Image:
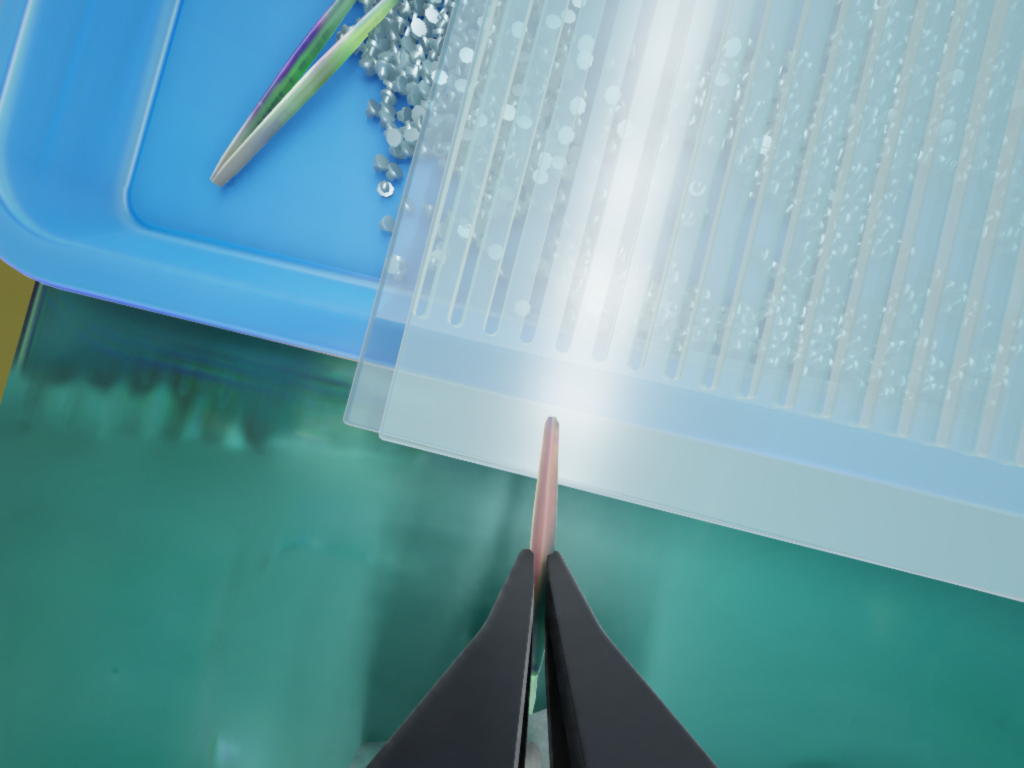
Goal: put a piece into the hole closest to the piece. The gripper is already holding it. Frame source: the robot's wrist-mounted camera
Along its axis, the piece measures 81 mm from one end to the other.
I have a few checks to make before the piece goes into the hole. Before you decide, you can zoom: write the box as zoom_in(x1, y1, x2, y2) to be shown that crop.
zoom_in(430, 538, 660, 768)
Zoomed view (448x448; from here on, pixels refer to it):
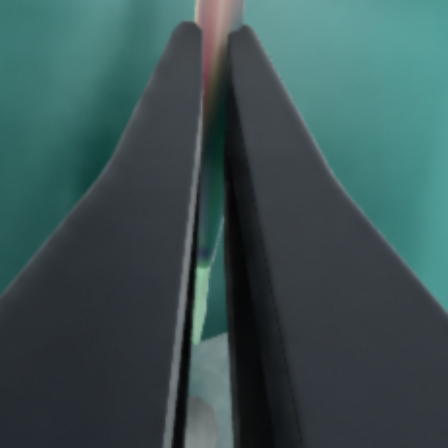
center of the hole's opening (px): (190, 426)
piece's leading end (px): (195, 341)
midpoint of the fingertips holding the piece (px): (213, 59)
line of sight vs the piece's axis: 42.0°
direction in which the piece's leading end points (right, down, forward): [-0.06, 0.99, 0.16]
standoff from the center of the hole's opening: 12 mm
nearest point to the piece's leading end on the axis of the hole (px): (195, 366)
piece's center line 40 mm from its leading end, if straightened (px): (214, 104)
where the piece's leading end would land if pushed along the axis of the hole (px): (190, 400)
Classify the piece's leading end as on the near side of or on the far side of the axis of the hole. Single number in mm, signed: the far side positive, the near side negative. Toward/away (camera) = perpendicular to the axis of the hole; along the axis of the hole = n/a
3
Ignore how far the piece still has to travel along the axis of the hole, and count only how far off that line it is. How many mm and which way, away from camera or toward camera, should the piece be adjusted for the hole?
3 mm toward the camera.
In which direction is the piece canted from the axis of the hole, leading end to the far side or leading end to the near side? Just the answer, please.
near side
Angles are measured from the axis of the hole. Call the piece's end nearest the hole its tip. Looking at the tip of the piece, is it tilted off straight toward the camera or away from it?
Toward
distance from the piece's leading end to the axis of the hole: 3 mm
